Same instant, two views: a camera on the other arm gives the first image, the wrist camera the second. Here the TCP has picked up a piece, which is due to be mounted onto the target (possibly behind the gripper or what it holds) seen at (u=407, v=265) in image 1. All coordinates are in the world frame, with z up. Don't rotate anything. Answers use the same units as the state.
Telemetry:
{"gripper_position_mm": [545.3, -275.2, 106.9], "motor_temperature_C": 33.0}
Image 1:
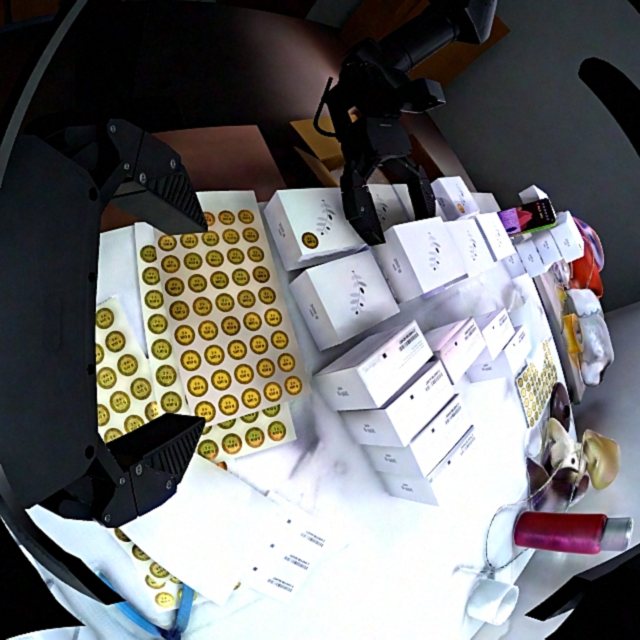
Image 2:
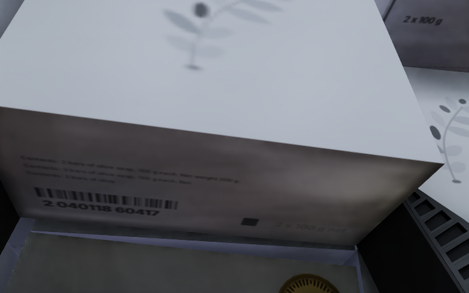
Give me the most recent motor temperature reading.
33.0 C
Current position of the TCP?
[545.3, -275.2, 106.9]
